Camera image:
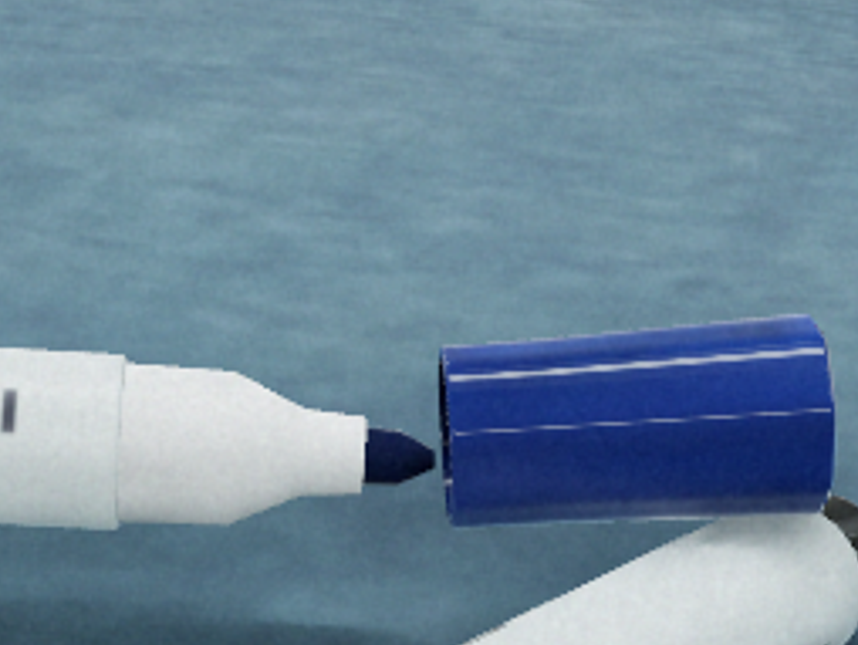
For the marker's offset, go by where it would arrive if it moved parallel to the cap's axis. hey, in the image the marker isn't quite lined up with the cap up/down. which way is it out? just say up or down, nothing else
down
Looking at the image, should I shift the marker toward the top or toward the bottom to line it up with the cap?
Shift it toward the top of the image.
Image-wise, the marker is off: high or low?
Low
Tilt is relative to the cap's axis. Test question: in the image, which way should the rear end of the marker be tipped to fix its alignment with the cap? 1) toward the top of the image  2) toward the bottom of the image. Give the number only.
2
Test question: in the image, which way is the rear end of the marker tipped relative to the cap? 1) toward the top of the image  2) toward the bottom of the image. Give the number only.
1
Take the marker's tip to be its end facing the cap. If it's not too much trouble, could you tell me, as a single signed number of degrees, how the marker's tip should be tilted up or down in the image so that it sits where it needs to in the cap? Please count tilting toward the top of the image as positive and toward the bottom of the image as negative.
+7°
